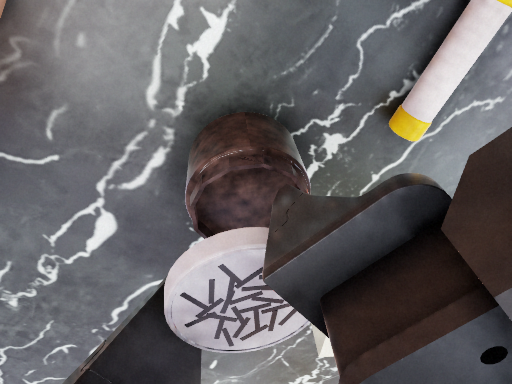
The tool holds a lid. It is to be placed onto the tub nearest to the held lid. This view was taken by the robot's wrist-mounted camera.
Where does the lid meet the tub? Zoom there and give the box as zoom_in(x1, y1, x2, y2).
zoom_in(90, 120, 350, 380)
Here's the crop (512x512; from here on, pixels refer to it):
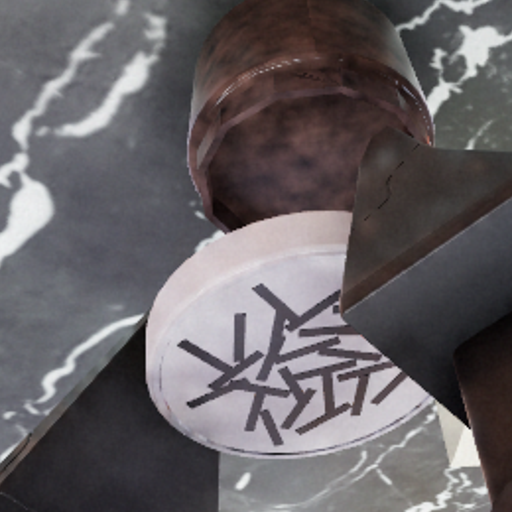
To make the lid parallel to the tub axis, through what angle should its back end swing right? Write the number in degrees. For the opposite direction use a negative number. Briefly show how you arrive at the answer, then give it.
Leading end at (303, 324)
10 mm back along its center line: (313, 377)
If it were straight, that would be at (309, 379)
The difference has a component of 4.4 px right
At about 6.88 px/mm, that's 4.4 / 6.88 = 0.6 mm
Its back end leans asin(0.6 / 10) = 3° that way, so its leading end points left
So: -3
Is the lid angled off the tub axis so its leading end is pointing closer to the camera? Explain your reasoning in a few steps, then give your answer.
If it were straight, the lid would be seen about 52° from end-on
It's seen about 50° from end-on
Its back end leans 52 - 50 = 2° closer to the camera, so its leading end points farther from the camera
So: No
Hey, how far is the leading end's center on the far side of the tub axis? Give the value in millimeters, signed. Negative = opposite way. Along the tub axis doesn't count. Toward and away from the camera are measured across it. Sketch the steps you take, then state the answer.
Leading end at (303, 324), tub at (316, 183)
Gap along the axis ≈ 27.3 mm
Pushed straight on, it lands at (291, 203)
Its miss has a component of 16.8 px farther from the camera
Scale that way ≈ 4.08 px/mm
Offset = 16.8 / 4.08 = 4.1 mm
So: +4.1
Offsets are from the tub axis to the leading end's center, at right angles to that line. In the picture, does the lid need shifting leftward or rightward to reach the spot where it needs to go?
It needs shifting rightward.
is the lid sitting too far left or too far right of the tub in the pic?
too far left
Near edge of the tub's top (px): (306, 87)
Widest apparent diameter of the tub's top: 234 px
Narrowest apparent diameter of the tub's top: 172 px
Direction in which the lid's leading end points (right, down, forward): [-0.16, -0.60, 0.78]
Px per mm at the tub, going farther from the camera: 4.2
